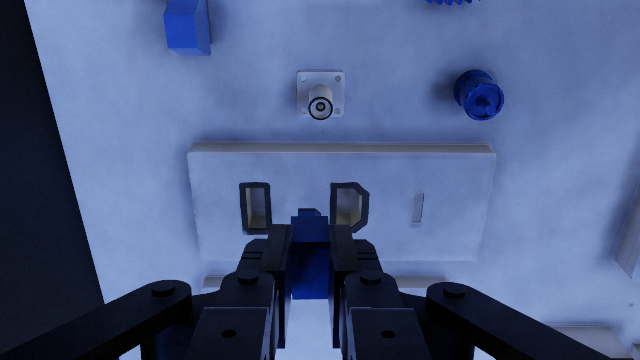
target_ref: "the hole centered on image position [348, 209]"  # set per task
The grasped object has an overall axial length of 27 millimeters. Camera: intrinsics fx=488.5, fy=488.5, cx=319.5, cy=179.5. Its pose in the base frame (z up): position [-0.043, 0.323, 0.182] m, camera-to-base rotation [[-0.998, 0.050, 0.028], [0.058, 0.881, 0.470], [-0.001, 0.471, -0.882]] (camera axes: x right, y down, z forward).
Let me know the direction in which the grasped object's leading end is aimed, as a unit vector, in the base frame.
[0.02, 0.08, -1.00]
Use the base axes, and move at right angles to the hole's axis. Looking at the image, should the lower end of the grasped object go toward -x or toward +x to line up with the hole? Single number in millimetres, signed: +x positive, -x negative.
-15
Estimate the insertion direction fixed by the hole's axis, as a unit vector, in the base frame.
[0.00, 0.00, -1.00]
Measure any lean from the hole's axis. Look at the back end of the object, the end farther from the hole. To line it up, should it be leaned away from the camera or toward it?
Away
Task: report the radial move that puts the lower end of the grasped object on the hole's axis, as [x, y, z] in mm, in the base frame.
[-14.7, 4.9, 0.0]
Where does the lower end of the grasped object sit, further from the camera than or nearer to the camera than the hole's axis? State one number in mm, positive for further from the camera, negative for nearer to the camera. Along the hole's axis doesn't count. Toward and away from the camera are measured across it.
-5
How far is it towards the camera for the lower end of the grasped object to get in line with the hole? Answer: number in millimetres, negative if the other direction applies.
-5
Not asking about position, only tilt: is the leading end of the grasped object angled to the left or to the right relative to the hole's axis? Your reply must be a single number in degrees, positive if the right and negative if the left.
-1
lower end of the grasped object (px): [309, 228]
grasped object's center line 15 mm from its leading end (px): [309, 251]
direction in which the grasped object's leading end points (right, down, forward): [-0.02, -0.40, 0.92]
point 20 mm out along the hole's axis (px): [351, 237]
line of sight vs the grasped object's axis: 29°
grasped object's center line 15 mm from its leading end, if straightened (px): [309, 254]
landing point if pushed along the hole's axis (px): [310, 200]
